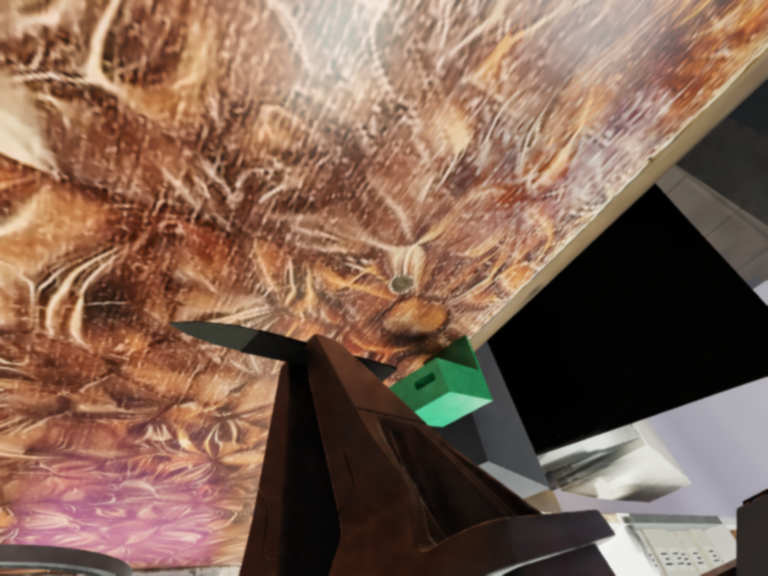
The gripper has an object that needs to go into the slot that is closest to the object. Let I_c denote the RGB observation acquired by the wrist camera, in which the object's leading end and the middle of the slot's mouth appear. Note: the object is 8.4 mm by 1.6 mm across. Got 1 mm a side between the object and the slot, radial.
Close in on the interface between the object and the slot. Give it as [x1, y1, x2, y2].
[360, 320, 480, 440]
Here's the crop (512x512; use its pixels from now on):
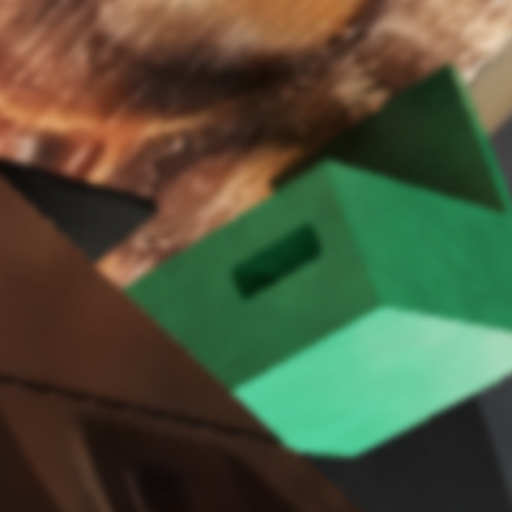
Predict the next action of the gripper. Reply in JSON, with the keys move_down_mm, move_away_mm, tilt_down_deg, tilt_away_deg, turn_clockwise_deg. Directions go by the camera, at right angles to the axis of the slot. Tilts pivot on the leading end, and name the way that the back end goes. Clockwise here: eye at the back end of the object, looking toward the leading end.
{"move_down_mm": -0.3, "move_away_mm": 1.5, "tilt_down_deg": 1, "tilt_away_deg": 2, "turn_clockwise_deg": 8}
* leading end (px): (124, 232)
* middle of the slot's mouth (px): (276, 261)
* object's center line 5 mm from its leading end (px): (88, 224)
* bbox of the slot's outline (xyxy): [230, 219, 324, 302]
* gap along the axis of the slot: 25.4 mm
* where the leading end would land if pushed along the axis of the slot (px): (288, 267)
